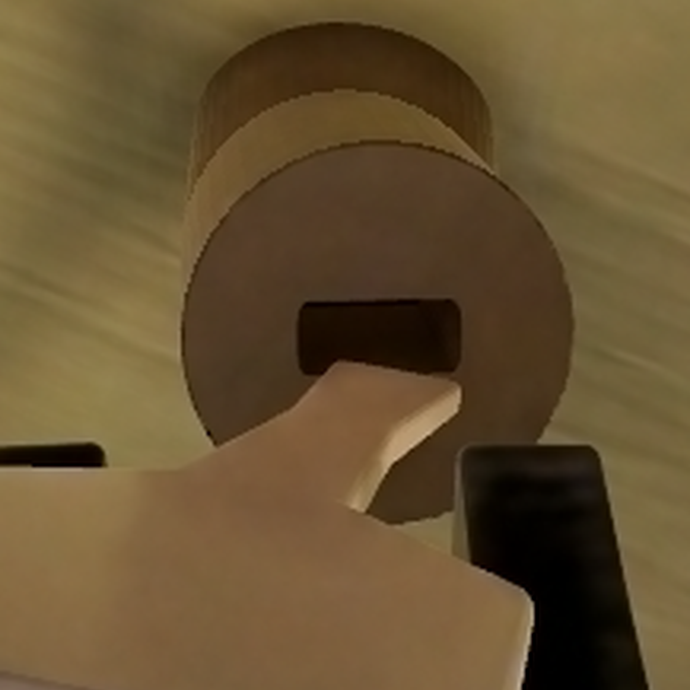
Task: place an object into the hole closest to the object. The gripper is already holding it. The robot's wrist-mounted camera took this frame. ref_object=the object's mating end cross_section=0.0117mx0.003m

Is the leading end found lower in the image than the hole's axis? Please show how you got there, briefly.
Leading end at (396, 386), hole at (379, 337)
Gap along the axis ≈ 16.9 mm
Pushed straight in, it lands at (379, 344)
Its miss has a component of 7.1 px down in the image
Scale that way ≈ 10.03 px/mm
Offset = 7.1 / 10.03 = 0.7 mm
So: yes

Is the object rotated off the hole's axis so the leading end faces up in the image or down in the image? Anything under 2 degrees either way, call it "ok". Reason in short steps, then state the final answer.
Leading end at (396, 386)
50 mm back along its center line: (351, 427)
If it were straight, that would be at (471, 566)
The difference has a component of 135.8 px up in the image
At about 14.49 px/mm, that's 135.8 / 14.49 = 9.4 mm
Its rear end leans asin(9.4 / 50) = 11° that way, so its leading end points down in the image
So: down

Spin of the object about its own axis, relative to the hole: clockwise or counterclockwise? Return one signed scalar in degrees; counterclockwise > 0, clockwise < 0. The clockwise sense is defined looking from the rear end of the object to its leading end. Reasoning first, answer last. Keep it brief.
Across its leading end, its midline runs from (338, 375) to (455, 397)
Matched to the hole, that would run from (337, 386) to (456, 386)
So it's rolled about 11° clockwise
So: -11

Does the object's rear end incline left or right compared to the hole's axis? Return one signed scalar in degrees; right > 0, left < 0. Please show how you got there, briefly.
Leading end at (396, 386)
50 mm back along its center line: (351, 427)
If it were straight, that would be at (471, 566)
The difference has a component of 117.2 px left
At about 14.84 px/mm, that's 117.2 / 14.84 = 7.9 mm
Its rear end leans asin(7.9 / 50) = 9° that way, so its leading end points right
So: -9
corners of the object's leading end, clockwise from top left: (341, 358), (458, 381), (452, 414), (335, 391)
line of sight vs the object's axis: 5 degrees
